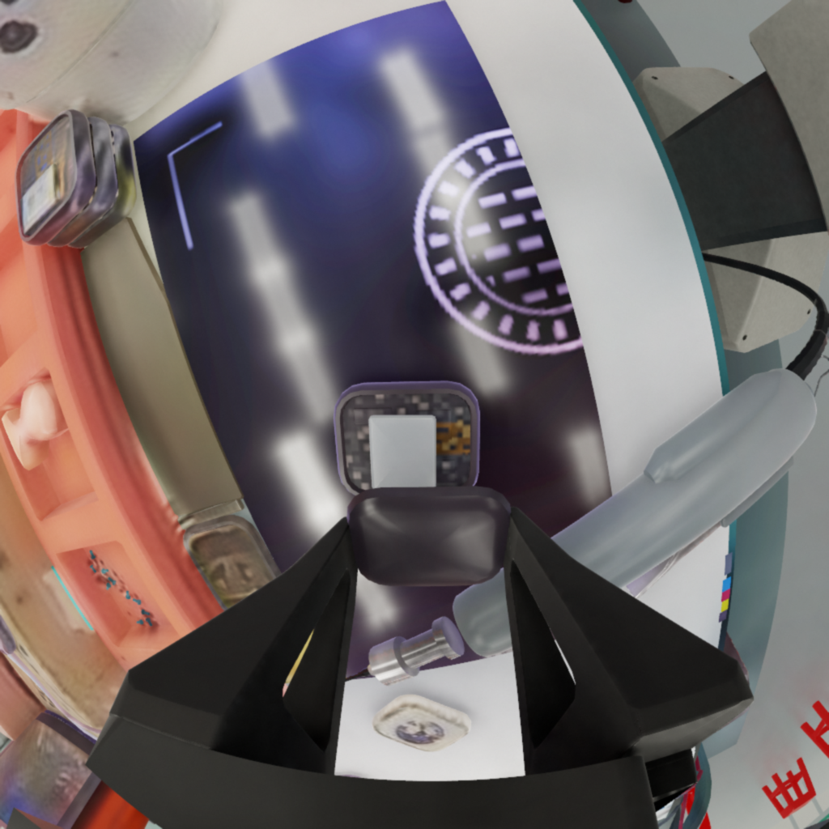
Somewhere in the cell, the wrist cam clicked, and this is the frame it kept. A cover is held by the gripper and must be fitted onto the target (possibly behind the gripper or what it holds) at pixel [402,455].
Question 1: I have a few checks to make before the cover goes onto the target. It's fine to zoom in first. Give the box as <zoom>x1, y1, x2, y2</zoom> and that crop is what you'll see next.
<zoom>290, 330, 610, 650</zoom>
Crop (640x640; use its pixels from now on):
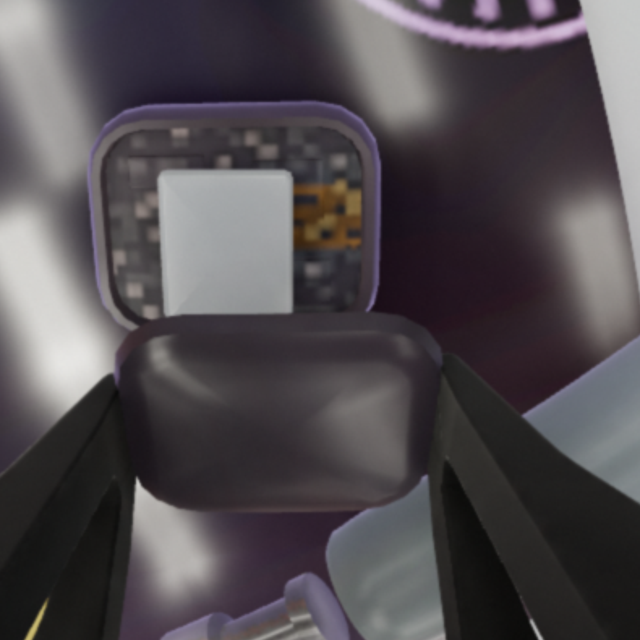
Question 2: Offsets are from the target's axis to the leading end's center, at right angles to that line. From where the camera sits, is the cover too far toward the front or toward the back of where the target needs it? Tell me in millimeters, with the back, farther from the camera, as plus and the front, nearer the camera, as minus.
+15.7 mm
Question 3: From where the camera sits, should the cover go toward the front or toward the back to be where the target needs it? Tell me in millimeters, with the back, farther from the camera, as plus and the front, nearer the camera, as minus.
-15.7 mm
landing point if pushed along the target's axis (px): (282,353)
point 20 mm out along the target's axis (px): (212,304)
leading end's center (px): (279,415)
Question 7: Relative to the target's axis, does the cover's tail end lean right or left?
right
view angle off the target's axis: 20°
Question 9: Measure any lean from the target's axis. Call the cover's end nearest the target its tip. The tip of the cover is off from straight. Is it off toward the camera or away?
toward
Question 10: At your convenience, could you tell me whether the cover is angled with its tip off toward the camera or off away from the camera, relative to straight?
Toward
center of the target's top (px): (225,251)
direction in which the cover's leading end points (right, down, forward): [0.03, -0.45, 0.89]
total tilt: 13°
